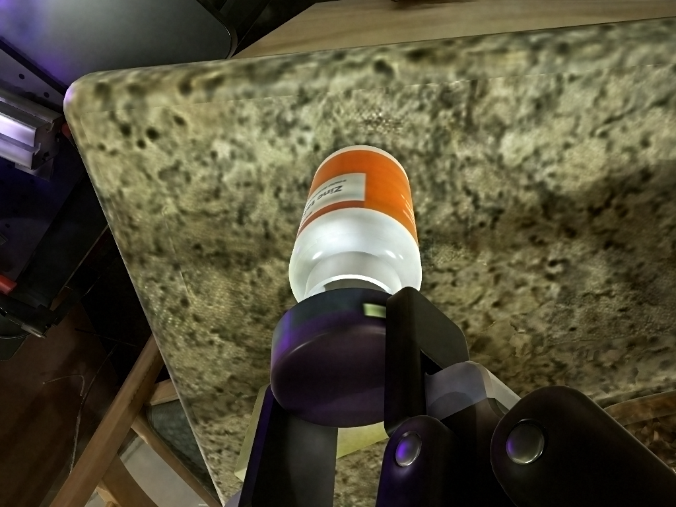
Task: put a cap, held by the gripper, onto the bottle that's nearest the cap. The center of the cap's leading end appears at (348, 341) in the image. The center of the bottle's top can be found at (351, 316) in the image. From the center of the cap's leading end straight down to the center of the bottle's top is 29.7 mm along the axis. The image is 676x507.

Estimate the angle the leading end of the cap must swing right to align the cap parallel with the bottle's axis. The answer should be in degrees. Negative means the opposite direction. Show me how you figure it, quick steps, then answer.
Leading end at (348, 341)
10 mm back along its center line: (351, 372)
If it were straight, that would be at (345, 369)
The difference has a component of 5.8 px right
At about 4.09 px/mm, that's 5.8 / 4.09 = 1.4 mm
Its back end leans asin(1.4 / 10) = 8° that way, so its leading end points left
=> +8
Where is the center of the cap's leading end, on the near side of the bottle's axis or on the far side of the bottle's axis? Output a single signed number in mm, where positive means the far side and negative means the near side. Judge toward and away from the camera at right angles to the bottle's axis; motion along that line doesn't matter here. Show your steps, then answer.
Leading end at (348, 341), bottle at (351, 316)
Gap along the axis ≈ 29.7 mm
Pushed straight on, it lands at (352, 276)
Its miss has a component of 39.7 px to the near side
Scale that way ≈ 2.45 px/mm
Offset = 39.7 / 2.45 = 16.2 mm
=> -16.2
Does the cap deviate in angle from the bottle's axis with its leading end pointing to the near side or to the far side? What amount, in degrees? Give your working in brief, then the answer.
If it were straight, the cap would be seen about 43° from end-on
It's seen about 50° from end-on
Its back end leans 50 - 43 = 7° to the far side, so its leading end points to the near side
=> 7° to the near side
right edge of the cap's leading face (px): (422, 339)
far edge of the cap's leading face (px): (343, 386)
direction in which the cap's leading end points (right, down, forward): [-0.07, -0.63, 0.78]
